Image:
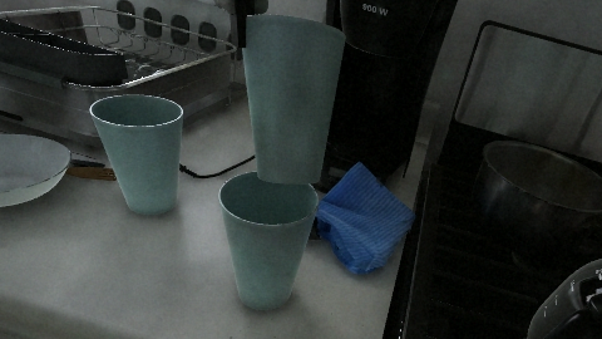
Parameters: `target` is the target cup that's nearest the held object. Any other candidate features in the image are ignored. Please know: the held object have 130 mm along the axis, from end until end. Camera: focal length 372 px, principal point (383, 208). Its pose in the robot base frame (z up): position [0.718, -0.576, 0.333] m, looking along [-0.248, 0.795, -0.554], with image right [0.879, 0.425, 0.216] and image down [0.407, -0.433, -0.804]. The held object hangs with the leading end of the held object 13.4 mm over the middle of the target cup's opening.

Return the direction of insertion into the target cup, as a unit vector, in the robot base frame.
[0.00, 0.00, -1.00]

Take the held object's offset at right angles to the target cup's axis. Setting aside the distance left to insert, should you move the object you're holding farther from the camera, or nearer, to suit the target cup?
Nearer

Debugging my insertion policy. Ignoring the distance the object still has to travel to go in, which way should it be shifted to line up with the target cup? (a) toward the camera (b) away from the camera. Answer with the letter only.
a

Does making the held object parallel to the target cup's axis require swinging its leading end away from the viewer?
yes

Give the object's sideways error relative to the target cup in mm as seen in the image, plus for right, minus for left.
+15 mm

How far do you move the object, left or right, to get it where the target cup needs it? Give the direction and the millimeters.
15 mm left

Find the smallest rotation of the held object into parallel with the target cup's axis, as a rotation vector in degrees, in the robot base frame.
[18, 16, 0]

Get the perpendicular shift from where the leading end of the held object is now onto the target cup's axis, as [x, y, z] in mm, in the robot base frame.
[-7.5, -15.7, 0.0]

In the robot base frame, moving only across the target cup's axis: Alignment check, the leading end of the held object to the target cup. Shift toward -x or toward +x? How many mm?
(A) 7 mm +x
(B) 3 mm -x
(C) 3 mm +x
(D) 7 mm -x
D

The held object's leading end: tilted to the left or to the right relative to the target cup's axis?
right

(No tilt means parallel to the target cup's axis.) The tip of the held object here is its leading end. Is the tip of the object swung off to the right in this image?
Yes.
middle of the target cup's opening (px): (271, 195)
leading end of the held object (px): (289, 180)
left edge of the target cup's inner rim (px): (221, 191)
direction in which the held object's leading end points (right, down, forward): [-0.08, 0.98, 0.20]
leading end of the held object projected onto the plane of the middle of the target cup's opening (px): (288, 191)
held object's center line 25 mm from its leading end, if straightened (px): (291, 156)
